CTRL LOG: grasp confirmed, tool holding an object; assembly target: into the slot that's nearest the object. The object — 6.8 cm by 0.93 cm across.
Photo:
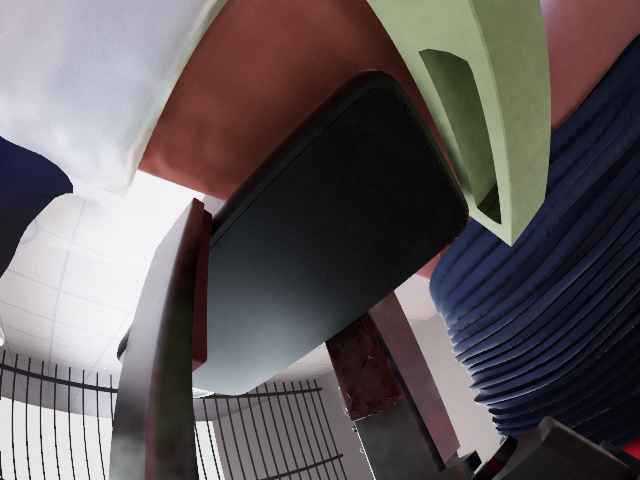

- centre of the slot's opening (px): (477, 160)
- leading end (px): (439, 151)
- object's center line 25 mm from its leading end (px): (377, 207)
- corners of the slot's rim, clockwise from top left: (415, 46), (467, 55), (501, 227), (476, 209)
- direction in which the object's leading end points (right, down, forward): [0.72, -0.65, -0.26]
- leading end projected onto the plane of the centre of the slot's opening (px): (446, 143)

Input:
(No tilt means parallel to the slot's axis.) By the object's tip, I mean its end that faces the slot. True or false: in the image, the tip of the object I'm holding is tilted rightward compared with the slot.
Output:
True

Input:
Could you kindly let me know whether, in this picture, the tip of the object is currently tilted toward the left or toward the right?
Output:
The tip is tilted toward the right.

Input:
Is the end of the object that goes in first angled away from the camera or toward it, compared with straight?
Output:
toward

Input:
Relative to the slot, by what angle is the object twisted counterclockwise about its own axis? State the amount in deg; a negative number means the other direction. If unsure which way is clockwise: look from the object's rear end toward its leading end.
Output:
+9

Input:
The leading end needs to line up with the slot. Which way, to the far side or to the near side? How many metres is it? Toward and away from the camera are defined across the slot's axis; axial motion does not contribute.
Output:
0.0060 m to the near side
